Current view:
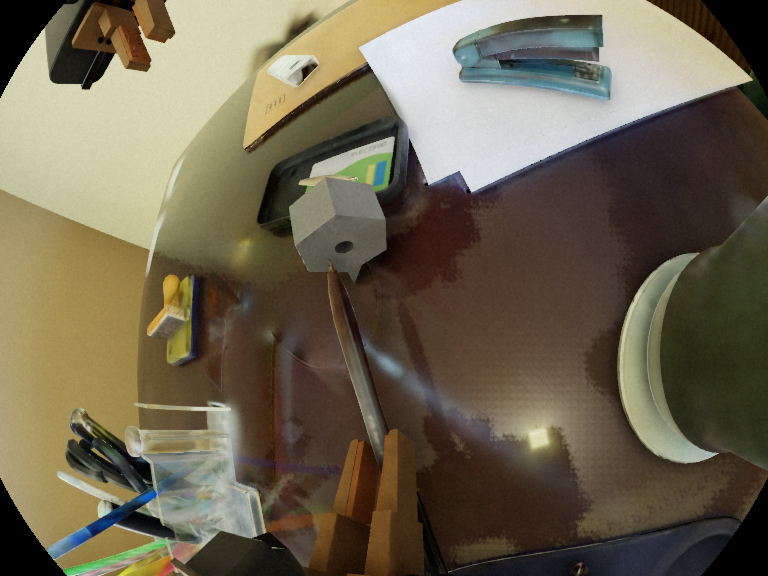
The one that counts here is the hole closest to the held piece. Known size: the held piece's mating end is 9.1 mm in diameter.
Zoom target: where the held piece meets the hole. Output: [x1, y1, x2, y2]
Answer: [290, 220, 390, 320]
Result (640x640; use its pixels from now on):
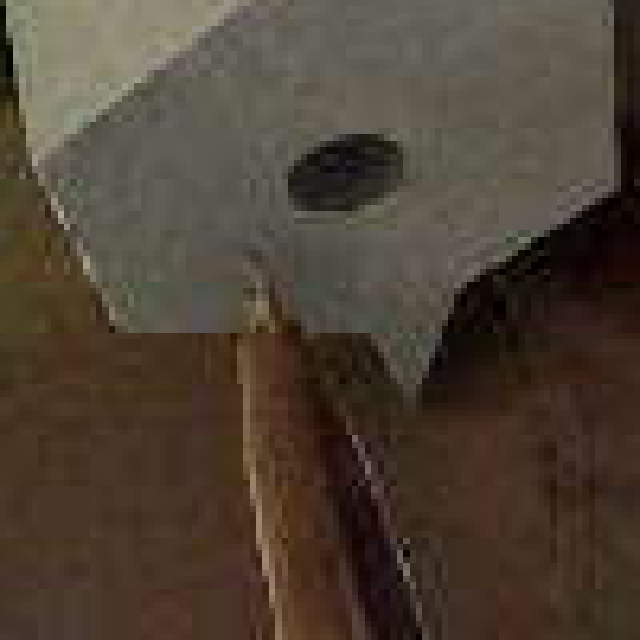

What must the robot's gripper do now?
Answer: Move the held piece 0.93 cm to the right and 0.38 cm nearer to the camera. Then guide it straight in.
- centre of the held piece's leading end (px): (250, 252)
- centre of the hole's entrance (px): (347, 175)
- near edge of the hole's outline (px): (339, 137)
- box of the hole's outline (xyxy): [285, 135, 409, 213]
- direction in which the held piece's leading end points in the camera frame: [-0.30, -0.86, 0.41]
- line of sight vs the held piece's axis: 57°
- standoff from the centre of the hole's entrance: 0.23 cm
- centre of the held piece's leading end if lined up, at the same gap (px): (354, 197)
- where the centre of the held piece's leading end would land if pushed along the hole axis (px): (245, 230)
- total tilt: 1°
